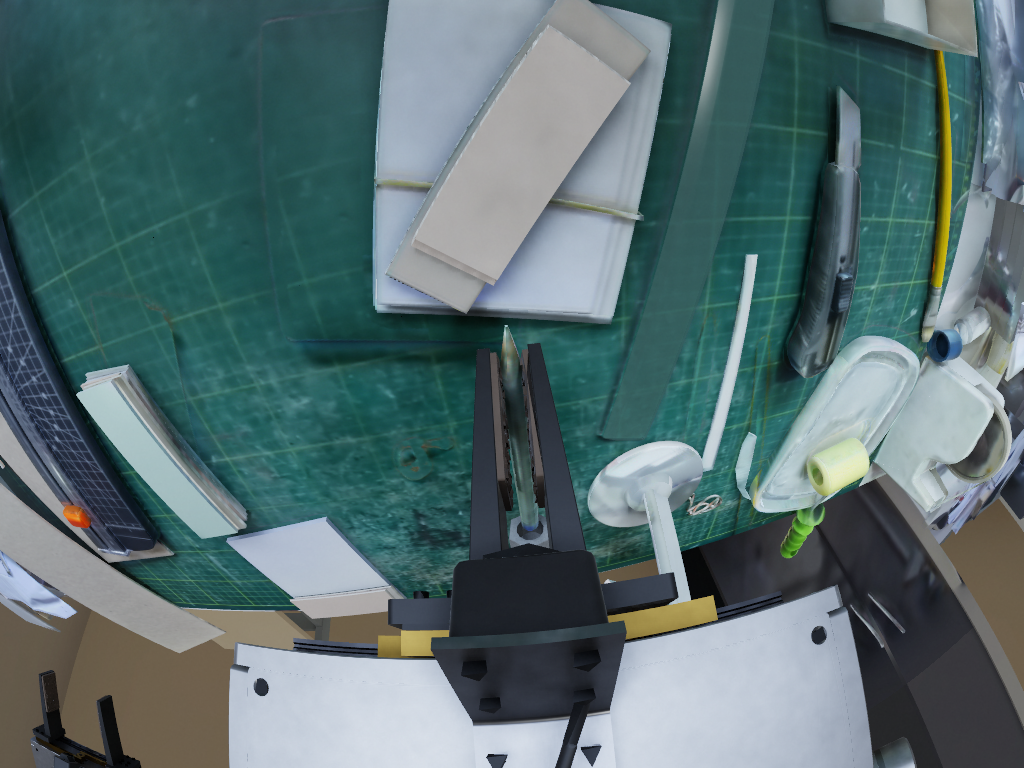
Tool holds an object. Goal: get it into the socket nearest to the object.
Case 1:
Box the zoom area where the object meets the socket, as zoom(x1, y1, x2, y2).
zoom(480, 470, 580, 570)
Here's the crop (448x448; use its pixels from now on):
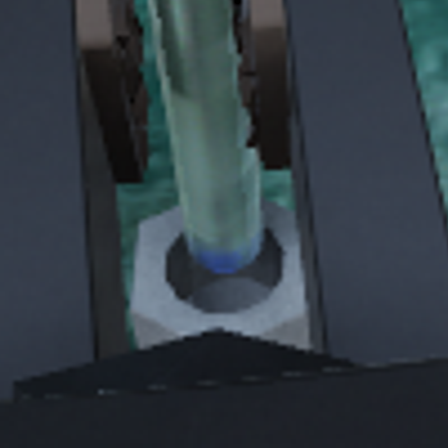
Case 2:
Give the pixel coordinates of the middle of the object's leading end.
[225, 242]
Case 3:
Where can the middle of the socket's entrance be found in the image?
[224, 264]
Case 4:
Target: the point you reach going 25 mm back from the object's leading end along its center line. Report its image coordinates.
[214, 154]
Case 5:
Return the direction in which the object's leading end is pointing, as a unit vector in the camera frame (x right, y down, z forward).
[0.08, 0.67, 0.74]
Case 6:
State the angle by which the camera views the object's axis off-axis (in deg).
24
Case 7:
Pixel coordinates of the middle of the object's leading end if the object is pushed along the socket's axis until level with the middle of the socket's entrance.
[225, 248]
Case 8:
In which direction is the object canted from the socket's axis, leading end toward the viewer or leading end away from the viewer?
away
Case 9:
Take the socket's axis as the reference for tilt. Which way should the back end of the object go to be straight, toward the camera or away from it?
Away from the camera, by 11°.
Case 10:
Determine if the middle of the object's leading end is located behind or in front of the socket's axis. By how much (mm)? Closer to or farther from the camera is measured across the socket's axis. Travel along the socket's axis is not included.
2.5 mm behind
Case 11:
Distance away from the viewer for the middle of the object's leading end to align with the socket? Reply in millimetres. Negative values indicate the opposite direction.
-2.5
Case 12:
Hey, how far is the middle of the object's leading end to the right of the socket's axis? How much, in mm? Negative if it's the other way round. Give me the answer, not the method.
0.4
